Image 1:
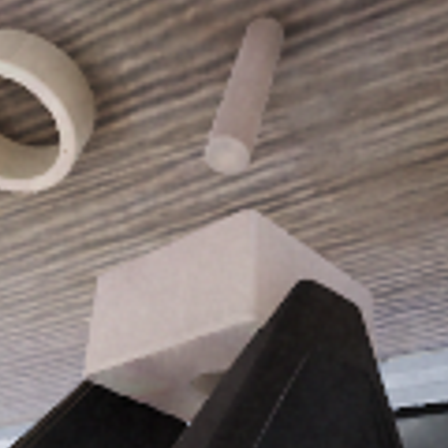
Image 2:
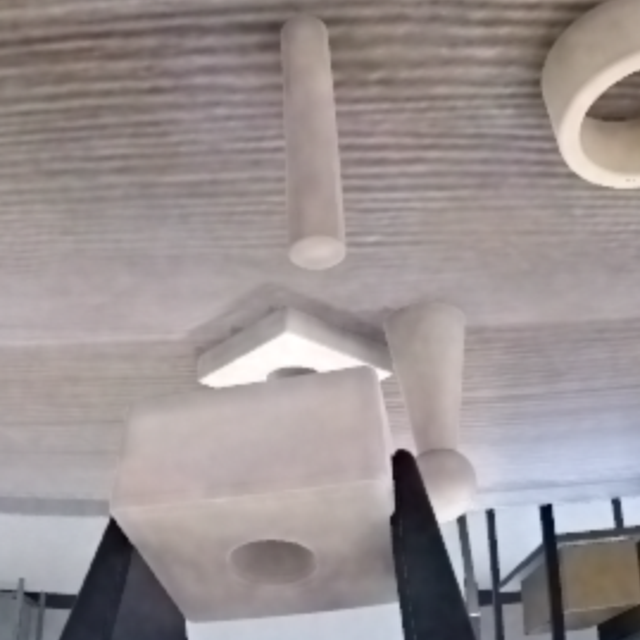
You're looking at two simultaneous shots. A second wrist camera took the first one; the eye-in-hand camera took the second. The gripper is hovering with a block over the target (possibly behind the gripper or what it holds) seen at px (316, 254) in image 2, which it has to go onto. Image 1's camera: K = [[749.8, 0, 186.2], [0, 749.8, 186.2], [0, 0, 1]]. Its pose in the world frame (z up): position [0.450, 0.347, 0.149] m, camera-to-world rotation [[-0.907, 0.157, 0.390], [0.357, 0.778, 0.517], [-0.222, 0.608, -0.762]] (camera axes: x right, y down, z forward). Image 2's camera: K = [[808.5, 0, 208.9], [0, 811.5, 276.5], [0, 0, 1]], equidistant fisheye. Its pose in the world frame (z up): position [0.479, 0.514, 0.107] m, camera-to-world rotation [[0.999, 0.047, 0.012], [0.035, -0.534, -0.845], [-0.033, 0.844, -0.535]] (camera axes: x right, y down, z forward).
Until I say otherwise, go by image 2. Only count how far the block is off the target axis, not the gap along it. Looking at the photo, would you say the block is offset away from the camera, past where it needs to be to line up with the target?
No
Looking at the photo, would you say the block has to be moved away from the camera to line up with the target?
Yes
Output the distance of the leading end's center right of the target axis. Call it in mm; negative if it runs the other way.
-6
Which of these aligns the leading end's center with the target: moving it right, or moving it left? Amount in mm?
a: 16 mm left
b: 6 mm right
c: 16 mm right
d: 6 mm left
b
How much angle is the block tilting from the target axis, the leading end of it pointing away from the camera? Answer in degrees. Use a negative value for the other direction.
+18
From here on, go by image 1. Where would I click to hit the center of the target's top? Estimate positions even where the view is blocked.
(226, 156)
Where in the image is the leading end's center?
(233, 285)
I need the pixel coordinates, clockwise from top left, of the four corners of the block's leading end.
(93, 277), (250, 205), (375, 293), (221, 344)
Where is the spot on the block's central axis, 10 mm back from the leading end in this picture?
(231, 348)
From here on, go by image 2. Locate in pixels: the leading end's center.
(274, 456)
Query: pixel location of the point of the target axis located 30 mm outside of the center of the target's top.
(324, 447)
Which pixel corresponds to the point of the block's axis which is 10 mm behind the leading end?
(273, 522)
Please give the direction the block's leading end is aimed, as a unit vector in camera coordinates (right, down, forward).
[0.07, -0.64, 0.76]
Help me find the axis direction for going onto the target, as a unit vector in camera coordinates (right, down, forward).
[0.03, -0.84, 0.54]
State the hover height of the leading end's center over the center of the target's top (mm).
32
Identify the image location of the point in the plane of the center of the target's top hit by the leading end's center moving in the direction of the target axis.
(273, 244)
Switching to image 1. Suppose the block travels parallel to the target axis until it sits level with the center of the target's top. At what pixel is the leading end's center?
(264, 158)
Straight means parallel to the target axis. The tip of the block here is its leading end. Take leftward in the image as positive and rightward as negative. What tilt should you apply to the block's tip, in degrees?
-11°
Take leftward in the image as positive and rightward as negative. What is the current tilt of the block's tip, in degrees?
11°
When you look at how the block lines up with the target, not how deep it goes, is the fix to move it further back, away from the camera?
Yes
